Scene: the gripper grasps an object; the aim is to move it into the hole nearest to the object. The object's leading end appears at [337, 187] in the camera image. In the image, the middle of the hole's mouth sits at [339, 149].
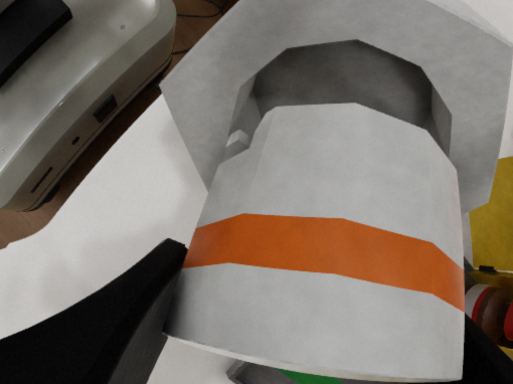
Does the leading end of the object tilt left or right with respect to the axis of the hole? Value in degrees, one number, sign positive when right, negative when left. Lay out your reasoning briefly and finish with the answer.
Leading end at [337, 187]
30 mm back along its center line: [321, 294]
If it were straight, that would be at [329, 284]
The difference has a component of 6.8 px left
At about 4.51 px/mm, that's 6.8 / 4.51 = 1.5 mm
Its tail end leans asin(1.5 / 30) = 3° that way, so its leading end points right
Answer: 3

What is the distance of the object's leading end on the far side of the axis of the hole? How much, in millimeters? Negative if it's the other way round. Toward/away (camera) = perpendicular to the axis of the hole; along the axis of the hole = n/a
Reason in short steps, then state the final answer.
Leading end at [337, 187], hole at [339, 149]
Gap along the axis ≈ 10.0 mm
Pushed straight in, it lands at [339, 163]
Its miss has a component of 14.4 px farther from the camera
Scale that way ≈ 2.69 px/mm
Offset = 14.4 / 2.69 = 5.4 mm
Answer: 5.4

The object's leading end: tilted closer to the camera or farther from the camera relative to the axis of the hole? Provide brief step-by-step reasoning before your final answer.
Leading end at [337, 187]
30 mm back along its center line: [321, 294]
If it were straight, that would be at [329, 284]
The difference has a component of 14.7 px farther from the camera
At about 2.11 px/mm, that's 14.7 / 2.11 = 7.0 mm
Its tail end leans asin(7.0 / 30) = 13° that way, so its leading end points closer to the camera
Answer: closer
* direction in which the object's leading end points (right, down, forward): [0.17, -0.77, 0.61]
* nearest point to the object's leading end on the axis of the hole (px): [338, 172]
